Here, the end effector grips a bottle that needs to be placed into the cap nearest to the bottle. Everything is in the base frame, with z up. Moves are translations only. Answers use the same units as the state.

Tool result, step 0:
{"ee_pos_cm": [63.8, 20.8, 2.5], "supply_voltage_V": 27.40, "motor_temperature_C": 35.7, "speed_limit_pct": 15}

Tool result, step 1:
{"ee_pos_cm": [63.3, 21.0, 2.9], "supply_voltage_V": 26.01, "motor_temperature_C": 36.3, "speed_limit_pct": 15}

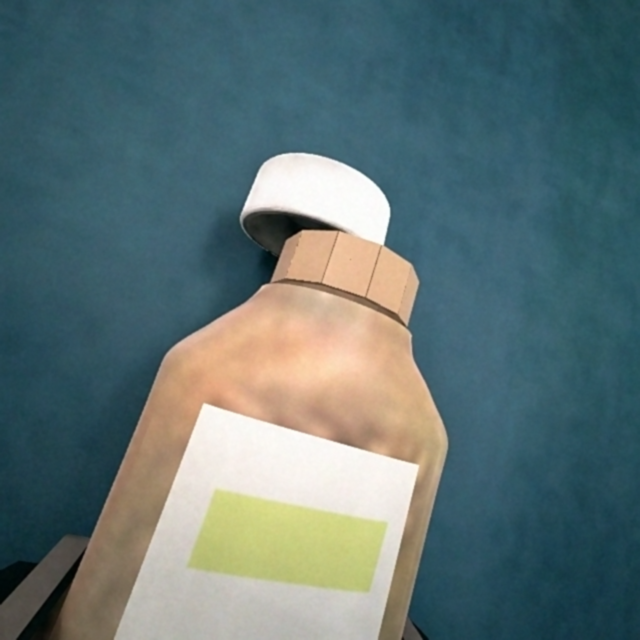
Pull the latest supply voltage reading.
26.01 V
